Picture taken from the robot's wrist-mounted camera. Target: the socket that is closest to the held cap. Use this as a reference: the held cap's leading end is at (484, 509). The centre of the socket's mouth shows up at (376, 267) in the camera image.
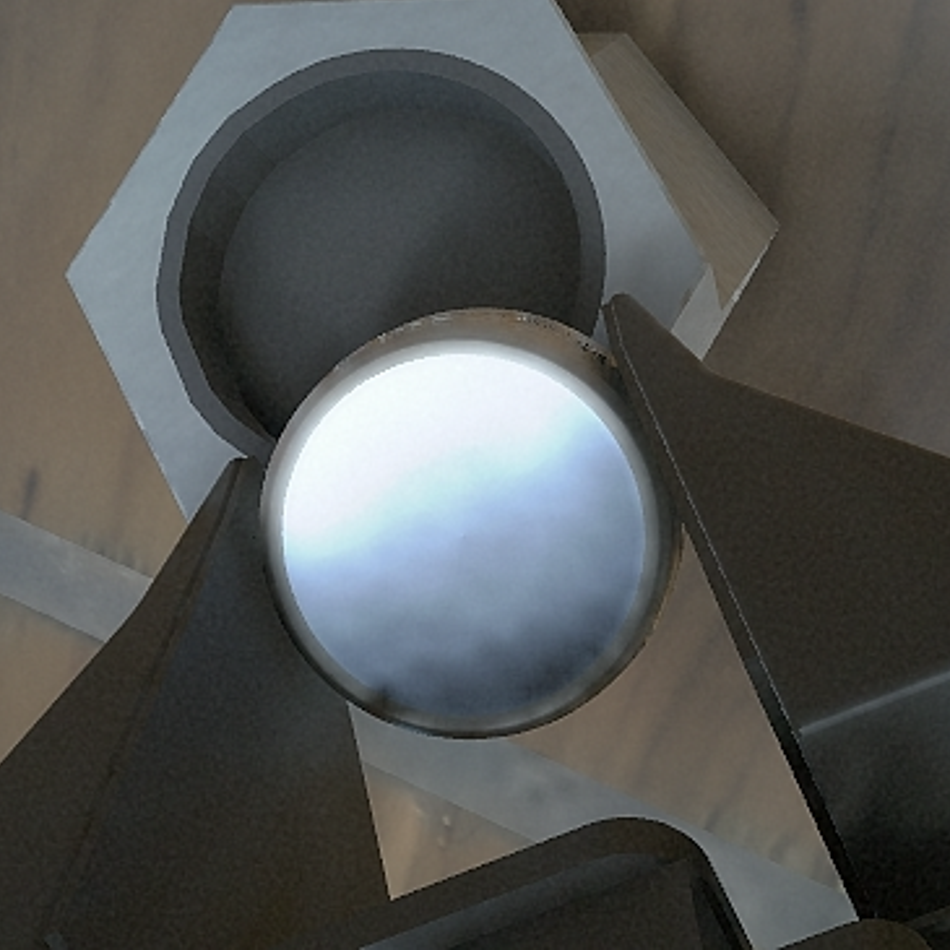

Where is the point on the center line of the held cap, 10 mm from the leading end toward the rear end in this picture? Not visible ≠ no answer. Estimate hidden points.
(472, 524)
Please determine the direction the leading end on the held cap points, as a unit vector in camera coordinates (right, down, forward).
[0.09, -0.09, 0.99]
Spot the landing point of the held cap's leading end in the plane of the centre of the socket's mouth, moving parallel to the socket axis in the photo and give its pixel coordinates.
(498, 517)
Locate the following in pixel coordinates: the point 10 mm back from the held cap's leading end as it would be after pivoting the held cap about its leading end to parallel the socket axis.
(464, 497)
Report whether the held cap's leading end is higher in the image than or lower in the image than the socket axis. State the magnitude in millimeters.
27.7 mm lower
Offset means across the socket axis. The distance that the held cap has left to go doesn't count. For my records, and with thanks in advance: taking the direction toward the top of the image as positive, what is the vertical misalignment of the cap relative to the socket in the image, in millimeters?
-27.7 mm
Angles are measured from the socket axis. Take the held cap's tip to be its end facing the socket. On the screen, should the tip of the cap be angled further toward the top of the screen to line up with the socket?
No
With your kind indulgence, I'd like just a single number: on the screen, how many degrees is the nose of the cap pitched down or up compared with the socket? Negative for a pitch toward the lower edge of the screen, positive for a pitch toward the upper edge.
+14°
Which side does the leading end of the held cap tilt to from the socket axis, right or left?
Left
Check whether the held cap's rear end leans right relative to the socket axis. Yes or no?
Yes
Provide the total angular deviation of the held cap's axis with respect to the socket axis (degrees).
15
